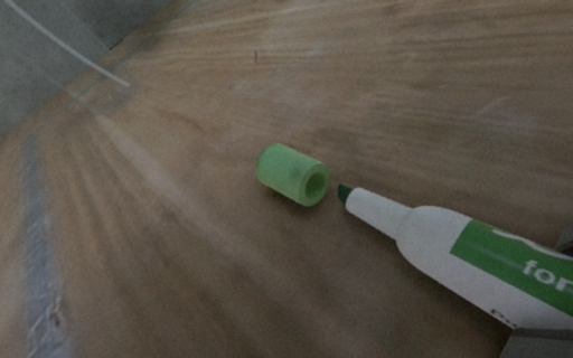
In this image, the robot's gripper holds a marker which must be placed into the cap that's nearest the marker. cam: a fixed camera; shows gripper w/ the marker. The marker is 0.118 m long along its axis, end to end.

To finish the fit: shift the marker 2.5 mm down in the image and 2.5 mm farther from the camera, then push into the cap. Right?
No. That move goes the wrong way. Shift the marker 2.5 mm down in the image and 2.5 mm closer to the camera. Then slide it straight in.
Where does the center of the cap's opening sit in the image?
x=315, y=185
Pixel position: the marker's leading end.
x=337, y=187
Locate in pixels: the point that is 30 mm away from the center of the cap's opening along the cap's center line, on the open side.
x=402, y=229
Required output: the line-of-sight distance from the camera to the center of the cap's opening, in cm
8.3 cm
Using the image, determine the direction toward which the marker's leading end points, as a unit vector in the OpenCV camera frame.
[-0.63, -0.36, 0.69]
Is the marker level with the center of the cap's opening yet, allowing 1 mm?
no
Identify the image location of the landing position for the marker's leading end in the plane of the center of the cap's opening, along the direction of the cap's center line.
x=322, y=180
